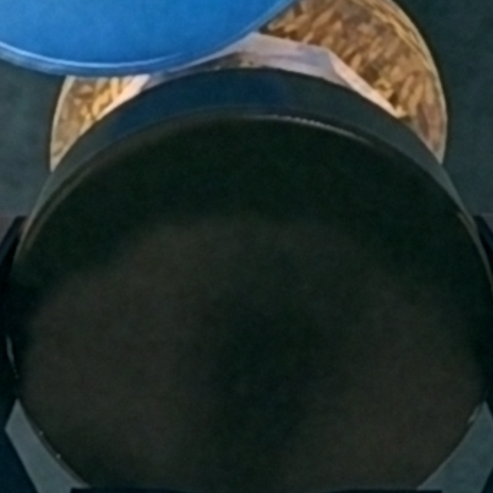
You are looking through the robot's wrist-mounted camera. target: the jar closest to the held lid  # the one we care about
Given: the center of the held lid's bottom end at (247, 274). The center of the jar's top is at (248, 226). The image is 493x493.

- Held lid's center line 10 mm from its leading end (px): (248, 312)
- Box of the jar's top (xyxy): [72, 54, 427, 384]
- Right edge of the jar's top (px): (428, 223)
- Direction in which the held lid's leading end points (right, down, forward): [0.03, -0.28, 0.96]
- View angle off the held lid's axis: 30°
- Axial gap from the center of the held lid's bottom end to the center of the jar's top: 1.60 cm
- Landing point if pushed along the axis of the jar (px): (246, 228)

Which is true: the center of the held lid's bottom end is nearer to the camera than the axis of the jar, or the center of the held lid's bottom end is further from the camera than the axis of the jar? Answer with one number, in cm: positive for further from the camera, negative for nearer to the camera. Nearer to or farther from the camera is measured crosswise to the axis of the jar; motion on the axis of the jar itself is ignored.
0.04

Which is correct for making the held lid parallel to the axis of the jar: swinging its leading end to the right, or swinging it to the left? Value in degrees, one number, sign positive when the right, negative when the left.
0

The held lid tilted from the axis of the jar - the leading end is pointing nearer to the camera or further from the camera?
Nearer

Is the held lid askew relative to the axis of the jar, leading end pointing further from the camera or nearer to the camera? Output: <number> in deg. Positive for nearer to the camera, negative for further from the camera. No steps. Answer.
3

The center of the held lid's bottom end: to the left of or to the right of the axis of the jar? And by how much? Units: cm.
0.03 cm left
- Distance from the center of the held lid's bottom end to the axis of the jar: 0.05 cm
